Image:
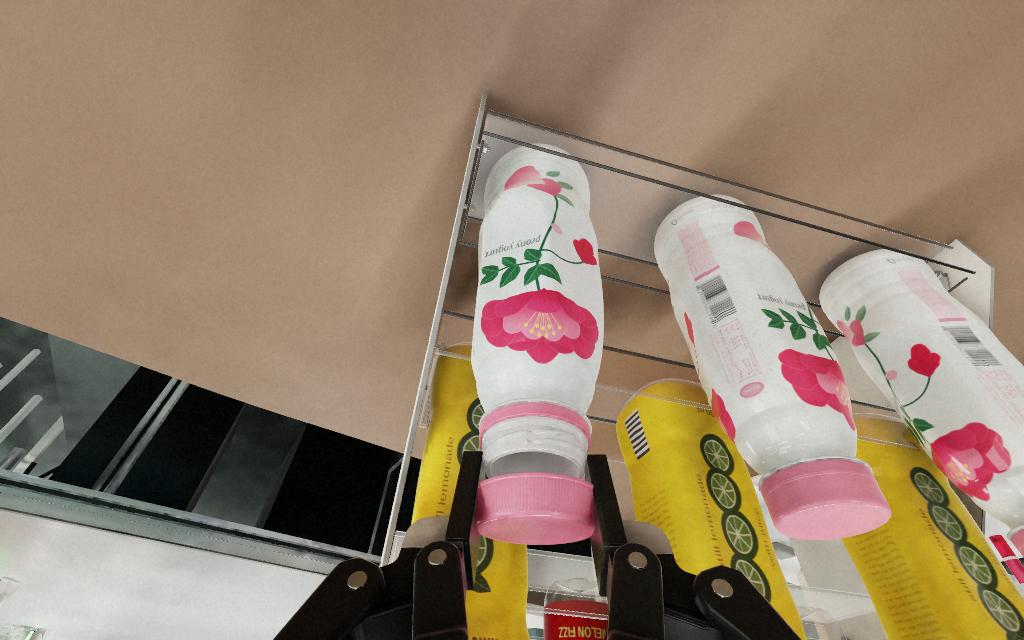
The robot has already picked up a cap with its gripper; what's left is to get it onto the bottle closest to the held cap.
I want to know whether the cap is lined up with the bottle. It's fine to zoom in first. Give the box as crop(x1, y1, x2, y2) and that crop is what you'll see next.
crop(410, 380, 630, 600)
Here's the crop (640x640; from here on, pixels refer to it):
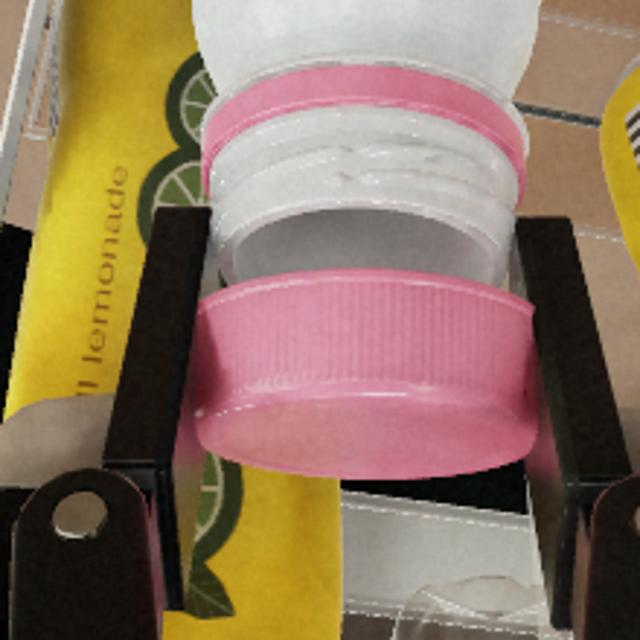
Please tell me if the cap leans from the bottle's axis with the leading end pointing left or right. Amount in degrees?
Left, 0.9°
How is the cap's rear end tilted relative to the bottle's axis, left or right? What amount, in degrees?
Right, 0.9°
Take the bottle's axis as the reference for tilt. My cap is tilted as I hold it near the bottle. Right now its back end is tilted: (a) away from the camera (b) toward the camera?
a
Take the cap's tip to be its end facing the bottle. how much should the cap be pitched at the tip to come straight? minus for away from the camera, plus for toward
-6.1°
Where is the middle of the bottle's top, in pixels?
(361, 271)
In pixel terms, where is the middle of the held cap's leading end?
(365, 330)
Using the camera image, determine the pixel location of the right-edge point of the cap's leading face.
(545, 332)
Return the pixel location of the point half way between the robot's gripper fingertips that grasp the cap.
(364, 262)
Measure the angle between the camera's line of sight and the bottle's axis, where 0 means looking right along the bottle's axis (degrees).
64.8°
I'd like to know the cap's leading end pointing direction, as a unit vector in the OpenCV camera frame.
[0.02, -0.78, 0.62]
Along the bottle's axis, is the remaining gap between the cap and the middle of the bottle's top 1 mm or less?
No
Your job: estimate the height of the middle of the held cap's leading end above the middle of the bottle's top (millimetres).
7.0 mm
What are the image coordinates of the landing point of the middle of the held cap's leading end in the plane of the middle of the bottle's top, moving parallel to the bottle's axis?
(365, 271)
